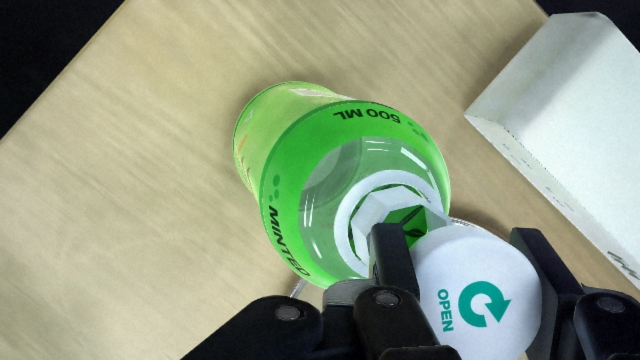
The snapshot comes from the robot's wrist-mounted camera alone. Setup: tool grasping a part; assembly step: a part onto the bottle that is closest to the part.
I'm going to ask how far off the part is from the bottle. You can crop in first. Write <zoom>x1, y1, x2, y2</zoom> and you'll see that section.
<zoom>300, 120, 540, 360</zoom>
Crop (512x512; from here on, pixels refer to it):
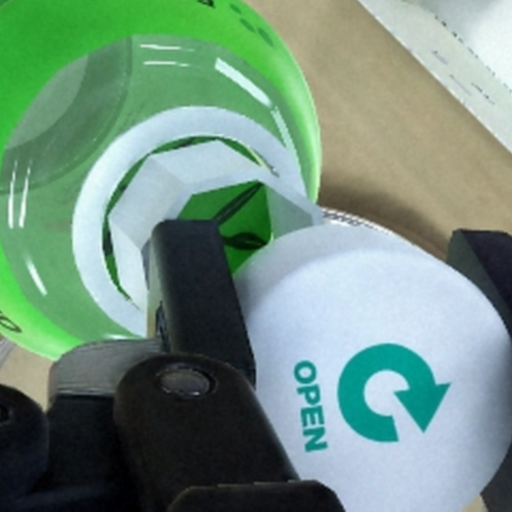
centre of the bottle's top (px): [238, 267]
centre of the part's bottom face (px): [335, 354]
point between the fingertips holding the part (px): [324, 297]
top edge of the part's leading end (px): [336, 222]
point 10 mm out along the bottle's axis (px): [266, 291]
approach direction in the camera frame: [-0.19, -0.18, 0.97]
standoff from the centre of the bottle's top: 13.6 mm
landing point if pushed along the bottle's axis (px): [292, 317]
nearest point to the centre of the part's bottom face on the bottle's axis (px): [277, 300]
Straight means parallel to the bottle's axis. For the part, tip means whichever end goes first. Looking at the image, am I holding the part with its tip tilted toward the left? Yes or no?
No
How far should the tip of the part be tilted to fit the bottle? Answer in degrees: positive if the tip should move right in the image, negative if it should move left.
-11°
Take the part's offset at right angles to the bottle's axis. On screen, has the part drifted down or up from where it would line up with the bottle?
Down
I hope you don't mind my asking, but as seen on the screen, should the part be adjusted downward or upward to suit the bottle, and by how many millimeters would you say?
Upward, 6.7 mm
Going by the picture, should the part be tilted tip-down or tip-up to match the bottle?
tip-up
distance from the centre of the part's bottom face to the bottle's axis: 9.7 mm
